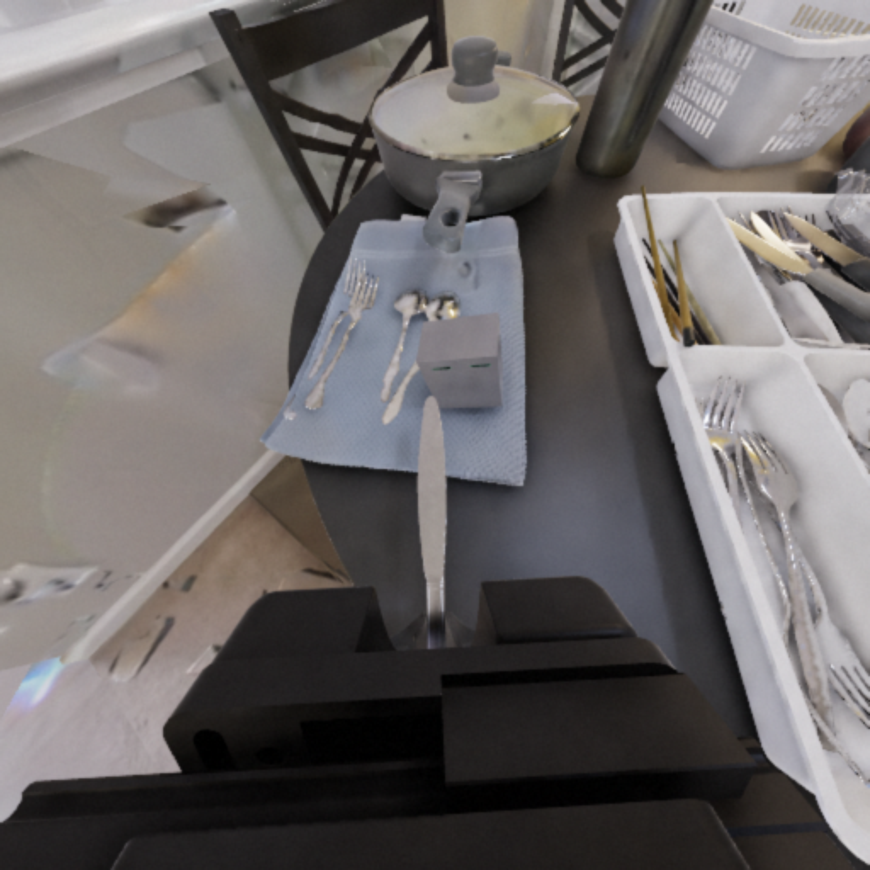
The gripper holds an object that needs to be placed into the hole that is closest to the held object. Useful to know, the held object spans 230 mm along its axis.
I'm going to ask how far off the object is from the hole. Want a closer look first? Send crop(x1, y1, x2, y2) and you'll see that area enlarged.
crop(360, 310, 530, 480)
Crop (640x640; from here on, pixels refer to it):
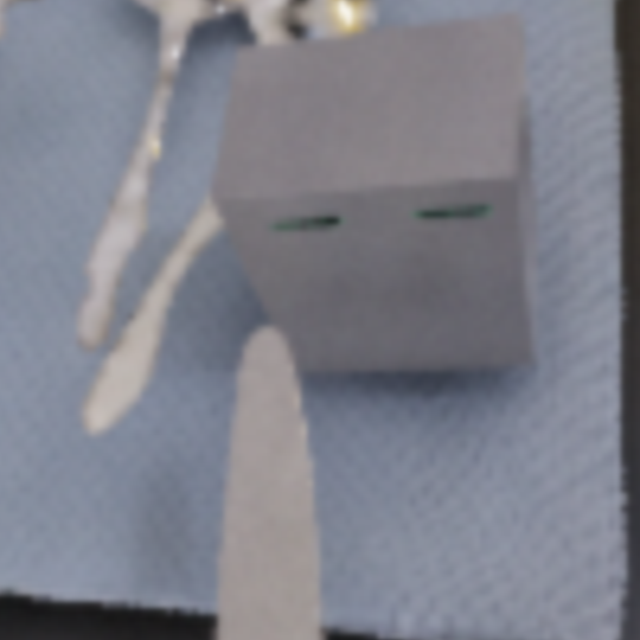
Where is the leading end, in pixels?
(265, 328)
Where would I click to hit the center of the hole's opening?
(306, 223)
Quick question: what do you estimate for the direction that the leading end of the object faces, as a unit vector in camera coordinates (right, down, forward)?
[-0.03, -0.92, 0.40]
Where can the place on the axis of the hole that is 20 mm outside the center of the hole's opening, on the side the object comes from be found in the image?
(294, 314)
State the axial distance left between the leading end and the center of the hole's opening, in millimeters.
20 mm
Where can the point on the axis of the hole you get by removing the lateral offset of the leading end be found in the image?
(294, 311)
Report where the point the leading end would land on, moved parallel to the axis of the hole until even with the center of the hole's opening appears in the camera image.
(278, 242)
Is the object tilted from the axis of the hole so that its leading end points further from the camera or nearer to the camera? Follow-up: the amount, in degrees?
nearer, 0.2°
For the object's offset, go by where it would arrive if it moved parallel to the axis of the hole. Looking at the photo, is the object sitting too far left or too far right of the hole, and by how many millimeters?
Too far left, 5 mm
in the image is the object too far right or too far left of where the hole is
too far left
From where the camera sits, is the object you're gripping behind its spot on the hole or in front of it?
Behind
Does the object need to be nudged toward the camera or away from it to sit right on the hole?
Toward it
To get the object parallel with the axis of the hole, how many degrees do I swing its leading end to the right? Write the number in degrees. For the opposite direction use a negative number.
+8.6
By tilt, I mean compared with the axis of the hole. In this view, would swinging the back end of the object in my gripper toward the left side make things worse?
No
